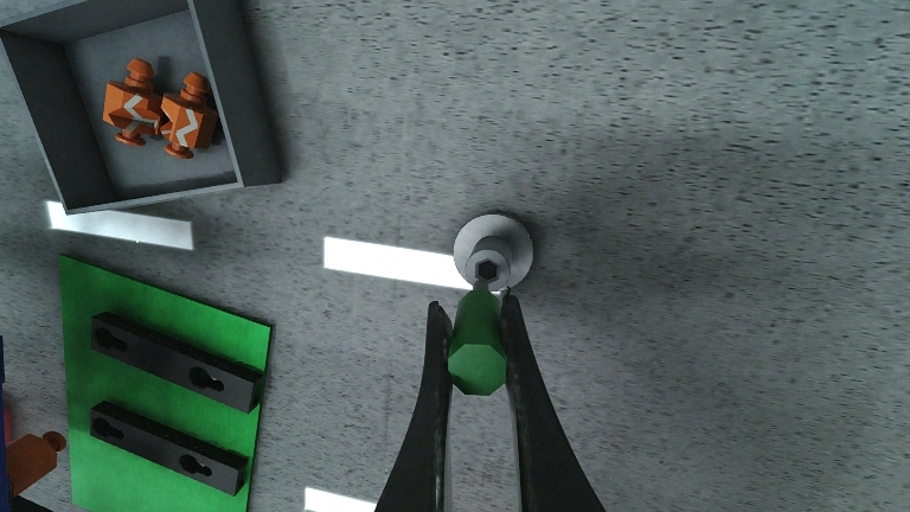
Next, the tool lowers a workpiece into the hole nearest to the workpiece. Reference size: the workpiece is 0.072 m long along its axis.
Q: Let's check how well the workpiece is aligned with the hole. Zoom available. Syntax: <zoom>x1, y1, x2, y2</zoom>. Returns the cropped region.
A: <zoom>440, 210, 560, 330</zoom>
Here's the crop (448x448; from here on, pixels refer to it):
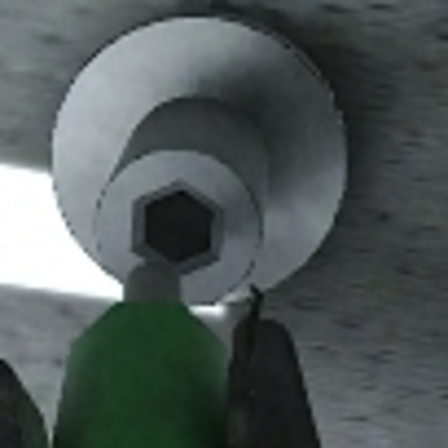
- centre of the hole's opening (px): (177, 230)
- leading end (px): (153, 269)
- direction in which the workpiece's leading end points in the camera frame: [0.08, -0.27, 0.96]
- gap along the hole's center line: 11.3 mm
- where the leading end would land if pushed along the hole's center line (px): (162, 242)

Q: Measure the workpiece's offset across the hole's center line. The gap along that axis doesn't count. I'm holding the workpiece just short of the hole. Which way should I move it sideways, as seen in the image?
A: Right.

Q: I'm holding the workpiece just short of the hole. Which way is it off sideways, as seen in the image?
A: Left.

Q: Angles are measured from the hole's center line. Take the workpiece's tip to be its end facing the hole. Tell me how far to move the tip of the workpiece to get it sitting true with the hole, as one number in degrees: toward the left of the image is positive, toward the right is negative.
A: -5°

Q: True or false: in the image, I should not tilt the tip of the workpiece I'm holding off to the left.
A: True

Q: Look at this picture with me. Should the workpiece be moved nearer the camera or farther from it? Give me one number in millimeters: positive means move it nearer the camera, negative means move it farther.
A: +2.2 mm

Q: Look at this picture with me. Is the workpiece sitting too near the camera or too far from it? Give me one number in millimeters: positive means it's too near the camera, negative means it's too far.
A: -2.2 mm
